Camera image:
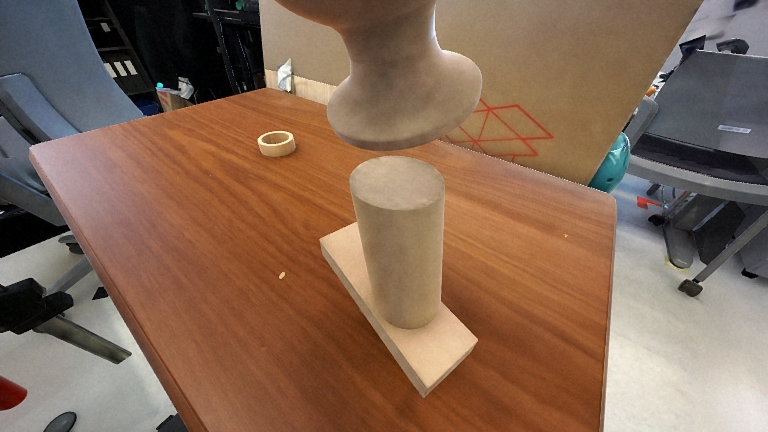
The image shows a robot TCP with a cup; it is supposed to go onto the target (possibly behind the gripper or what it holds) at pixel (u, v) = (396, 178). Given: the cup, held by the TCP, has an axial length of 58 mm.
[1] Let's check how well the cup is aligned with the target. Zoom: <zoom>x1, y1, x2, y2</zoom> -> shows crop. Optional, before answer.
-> <zoom>270, 0, 570, 300</zoom>
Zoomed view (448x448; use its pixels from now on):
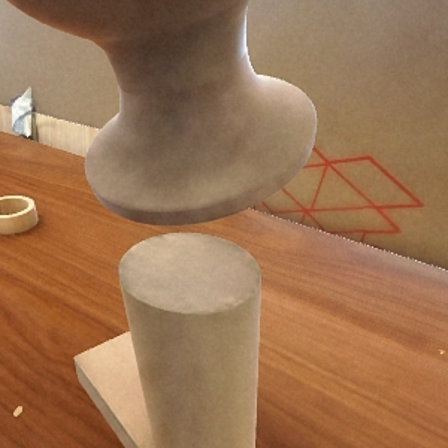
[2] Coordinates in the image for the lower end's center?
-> [196, 154]
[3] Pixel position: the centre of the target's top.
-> [189, 267]
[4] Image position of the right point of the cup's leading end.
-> [313, 133]
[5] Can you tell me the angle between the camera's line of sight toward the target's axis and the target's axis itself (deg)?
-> 57°
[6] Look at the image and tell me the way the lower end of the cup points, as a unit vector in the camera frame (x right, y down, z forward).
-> [0.23, 0.57, 0.79]
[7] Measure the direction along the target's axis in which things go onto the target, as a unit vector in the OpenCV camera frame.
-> [-0.02, 0.74, 0.67]
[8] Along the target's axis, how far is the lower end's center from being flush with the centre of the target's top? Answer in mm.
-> 22.4 mm
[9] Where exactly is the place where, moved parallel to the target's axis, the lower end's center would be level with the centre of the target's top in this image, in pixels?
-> [190, 257]
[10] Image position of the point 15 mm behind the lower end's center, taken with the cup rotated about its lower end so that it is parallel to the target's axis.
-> [203, 55]
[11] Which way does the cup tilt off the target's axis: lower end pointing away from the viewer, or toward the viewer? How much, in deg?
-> Away, 13°
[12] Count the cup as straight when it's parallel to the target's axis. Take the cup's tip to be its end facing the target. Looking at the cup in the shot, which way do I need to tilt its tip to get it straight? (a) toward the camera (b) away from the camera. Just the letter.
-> a
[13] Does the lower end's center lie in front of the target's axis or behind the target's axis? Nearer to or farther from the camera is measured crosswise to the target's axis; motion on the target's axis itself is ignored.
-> Behind
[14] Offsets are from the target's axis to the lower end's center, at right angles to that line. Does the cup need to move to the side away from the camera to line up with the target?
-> No
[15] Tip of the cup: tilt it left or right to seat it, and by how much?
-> Left by 13°
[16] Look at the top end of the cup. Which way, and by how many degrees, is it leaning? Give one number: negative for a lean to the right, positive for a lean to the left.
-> +13°
